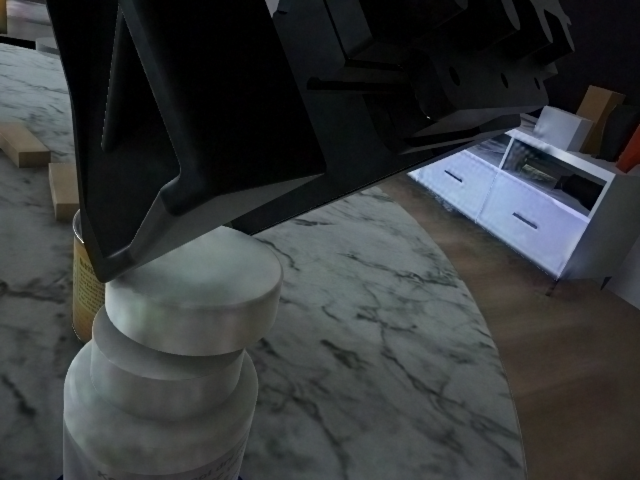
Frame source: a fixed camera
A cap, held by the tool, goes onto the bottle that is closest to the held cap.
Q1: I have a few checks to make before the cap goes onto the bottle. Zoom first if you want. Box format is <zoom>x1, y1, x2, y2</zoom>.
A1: <zoom>80, 170, 370, 460</zoom>
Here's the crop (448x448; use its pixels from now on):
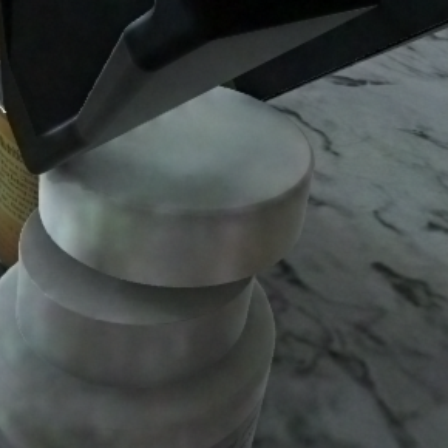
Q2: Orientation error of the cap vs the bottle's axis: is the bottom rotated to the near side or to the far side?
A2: near side
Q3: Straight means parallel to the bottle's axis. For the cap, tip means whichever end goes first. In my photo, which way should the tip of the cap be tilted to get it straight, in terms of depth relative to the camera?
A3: Away from the camera
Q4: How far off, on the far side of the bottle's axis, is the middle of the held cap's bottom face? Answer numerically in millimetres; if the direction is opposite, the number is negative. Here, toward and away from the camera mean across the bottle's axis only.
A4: 7.2
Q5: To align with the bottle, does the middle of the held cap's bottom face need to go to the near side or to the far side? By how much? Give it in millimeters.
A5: near side, 7.2 mm
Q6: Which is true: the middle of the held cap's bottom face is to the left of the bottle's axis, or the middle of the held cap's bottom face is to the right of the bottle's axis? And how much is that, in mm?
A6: right, 4.5 mm
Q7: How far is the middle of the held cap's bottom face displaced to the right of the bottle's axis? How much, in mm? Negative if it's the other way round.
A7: 4.5
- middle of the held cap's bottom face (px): (177,204)
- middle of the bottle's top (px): (145,239)
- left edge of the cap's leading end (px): (40,191)
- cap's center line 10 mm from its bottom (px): (183,158)
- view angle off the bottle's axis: 50.8°
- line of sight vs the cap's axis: 55.1°
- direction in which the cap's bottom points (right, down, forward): [-0.23, 0.88, 0.42]
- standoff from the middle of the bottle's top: 2.8 mm
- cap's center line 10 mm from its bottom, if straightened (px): (184,159)
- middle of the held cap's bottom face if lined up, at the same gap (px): (147,226)
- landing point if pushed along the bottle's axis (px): (175,217)
